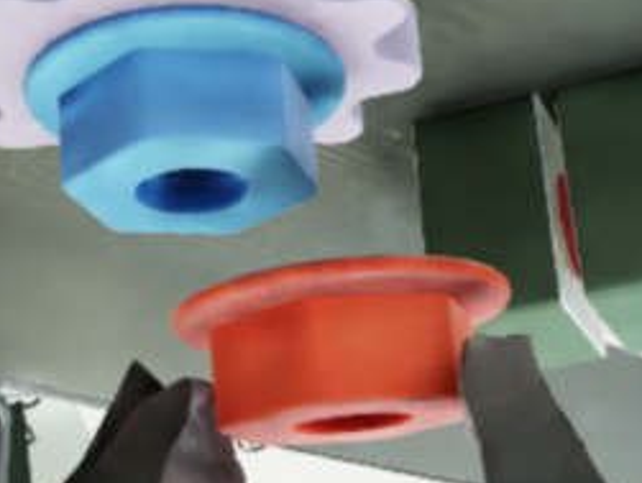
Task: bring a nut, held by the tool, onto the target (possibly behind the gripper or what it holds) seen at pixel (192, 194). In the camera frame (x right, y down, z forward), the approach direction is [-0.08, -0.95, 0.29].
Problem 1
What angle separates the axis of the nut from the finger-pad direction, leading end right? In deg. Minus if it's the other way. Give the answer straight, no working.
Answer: 0
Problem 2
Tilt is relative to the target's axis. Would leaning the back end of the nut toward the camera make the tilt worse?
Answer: No
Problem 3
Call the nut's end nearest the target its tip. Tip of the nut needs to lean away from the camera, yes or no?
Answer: Yes
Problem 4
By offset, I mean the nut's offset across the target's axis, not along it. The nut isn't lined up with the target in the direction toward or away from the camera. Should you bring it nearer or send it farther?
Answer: Farther
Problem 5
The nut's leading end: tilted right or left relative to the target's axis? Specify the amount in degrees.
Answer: 1 degree left
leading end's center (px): (339, 299)
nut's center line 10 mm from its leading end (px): (349, 394)
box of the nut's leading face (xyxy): [171, 251, 508, 337]
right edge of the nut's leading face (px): (507, 284)
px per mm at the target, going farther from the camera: 3.8
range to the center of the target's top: 15.4 cm
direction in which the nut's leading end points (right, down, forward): [-0.10, -0.97, 0.20]
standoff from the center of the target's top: 13.5 mm
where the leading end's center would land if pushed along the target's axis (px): (329, 177)
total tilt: 5 degrees
